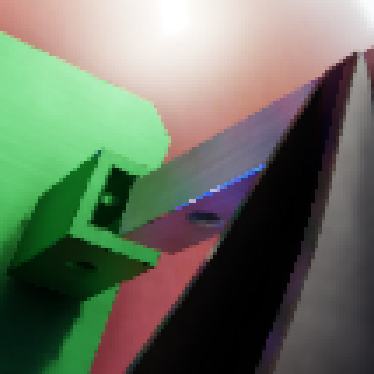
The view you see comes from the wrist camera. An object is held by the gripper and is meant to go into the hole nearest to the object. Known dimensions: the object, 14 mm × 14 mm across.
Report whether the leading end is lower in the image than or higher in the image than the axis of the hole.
lower
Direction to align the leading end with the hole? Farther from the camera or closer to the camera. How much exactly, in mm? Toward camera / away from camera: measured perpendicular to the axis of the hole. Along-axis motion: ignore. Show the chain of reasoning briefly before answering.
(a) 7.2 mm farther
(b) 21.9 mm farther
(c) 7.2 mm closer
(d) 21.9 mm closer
Leading end at (147, 220), hole at (129, 206)
Gap along the axis ≈ 18.3 mm
Pushed straight in, it lands at (115, 239)
Its miss has a component of 28.2 px closer to the camera
Scale that way ≈ 3.9 px/mm
Offset = 28.2 / 3.9 = 7.2 mm
=> a
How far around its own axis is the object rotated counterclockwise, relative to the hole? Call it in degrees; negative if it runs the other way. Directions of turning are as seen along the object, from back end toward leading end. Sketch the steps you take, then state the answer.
Across its leading end, its midline runs from (140, 247) to (154, 194)
Matched to the hole, that would run from (138, 246) to (156, 195)
So it's rolled about 4° counterclockwise
=> 4
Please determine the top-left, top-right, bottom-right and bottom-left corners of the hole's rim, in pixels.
(112, 167), (165, 190), (146, 246), (89, 224)
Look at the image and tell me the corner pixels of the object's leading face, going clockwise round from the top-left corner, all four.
(130, 185), (178, 203), (165, 255), (114, 239)
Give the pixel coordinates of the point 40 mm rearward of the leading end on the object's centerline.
(248, 170)
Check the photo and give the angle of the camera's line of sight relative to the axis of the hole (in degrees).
27 degrees
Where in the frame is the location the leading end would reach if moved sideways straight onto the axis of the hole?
(161, 186)
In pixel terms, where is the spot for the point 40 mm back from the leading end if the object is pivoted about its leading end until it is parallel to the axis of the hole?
(235, 170)
